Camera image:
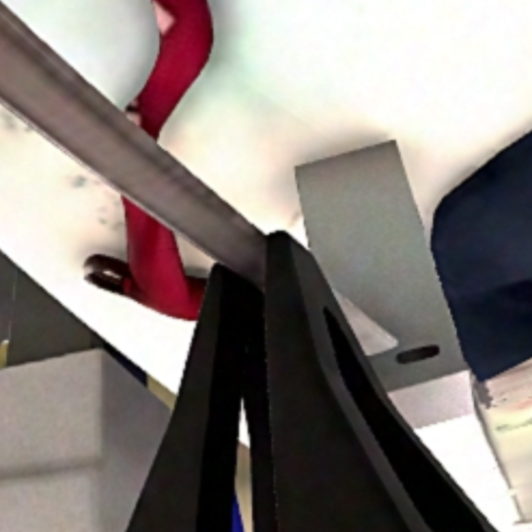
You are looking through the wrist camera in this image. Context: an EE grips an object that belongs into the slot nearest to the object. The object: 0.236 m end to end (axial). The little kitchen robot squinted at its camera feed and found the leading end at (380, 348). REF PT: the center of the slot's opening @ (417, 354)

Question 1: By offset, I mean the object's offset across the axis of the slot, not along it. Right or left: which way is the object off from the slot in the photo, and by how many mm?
Left, 9.3 mm

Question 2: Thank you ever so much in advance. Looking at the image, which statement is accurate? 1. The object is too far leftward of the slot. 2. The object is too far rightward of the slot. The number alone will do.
1

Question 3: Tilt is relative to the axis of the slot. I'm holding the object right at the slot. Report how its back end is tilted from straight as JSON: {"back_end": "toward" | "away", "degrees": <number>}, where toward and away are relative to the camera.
{"back_end": "toward", "degrees": 8}

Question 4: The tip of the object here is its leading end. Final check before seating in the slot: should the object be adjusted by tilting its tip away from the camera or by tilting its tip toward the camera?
It should be adjusted by tilting its tip 8° toward the camera.

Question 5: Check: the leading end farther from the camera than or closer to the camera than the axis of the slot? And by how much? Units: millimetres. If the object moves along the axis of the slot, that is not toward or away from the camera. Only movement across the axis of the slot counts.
0.5 mm closer

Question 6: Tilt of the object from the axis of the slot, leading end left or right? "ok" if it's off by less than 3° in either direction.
right
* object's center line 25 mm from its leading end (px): (347, 325)
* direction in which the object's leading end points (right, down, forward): [0.28, 0.45, 0.85]
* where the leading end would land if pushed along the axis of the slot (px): (387, 366)
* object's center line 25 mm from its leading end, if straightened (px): (363, 305)
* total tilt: 15°
